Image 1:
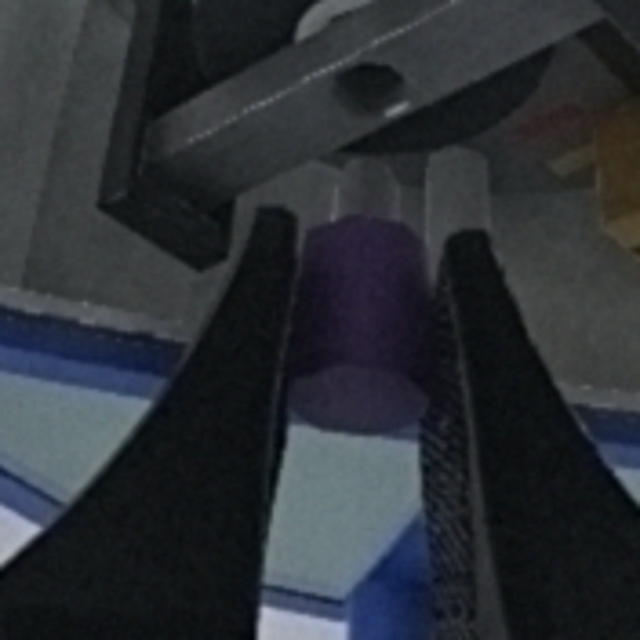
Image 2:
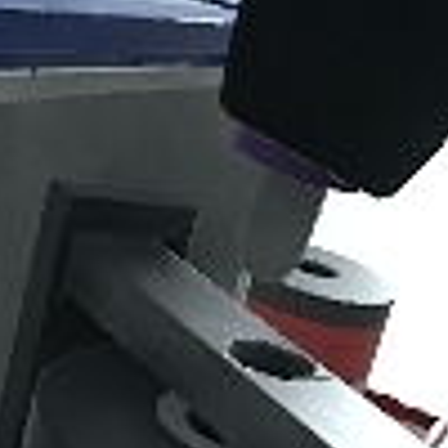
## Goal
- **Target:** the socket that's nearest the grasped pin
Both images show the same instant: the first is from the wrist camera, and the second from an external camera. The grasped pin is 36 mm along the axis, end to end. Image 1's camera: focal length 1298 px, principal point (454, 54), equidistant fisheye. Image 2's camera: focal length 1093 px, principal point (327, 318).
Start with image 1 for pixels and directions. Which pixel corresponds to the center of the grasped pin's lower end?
(367, 170)
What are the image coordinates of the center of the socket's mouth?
(371, 91)
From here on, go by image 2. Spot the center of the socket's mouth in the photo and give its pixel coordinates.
(271, 359)
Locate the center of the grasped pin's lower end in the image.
(260, 273)
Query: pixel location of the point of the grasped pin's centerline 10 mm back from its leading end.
(288, 198)
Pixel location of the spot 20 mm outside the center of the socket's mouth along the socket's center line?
(317, 209)
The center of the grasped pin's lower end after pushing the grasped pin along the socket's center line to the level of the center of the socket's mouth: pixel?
(238, 349)
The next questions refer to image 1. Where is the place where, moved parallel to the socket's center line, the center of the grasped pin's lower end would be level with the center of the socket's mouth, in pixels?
(369, 111)
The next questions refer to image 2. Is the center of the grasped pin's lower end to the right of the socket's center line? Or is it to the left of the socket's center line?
Left
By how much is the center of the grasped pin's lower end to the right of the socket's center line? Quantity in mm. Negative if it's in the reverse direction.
-4
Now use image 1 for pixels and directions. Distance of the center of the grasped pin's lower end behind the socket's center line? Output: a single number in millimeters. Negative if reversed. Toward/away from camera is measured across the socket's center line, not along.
4
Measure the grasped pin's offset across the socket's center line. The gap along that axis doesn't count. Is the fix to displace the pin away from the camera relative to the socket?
No
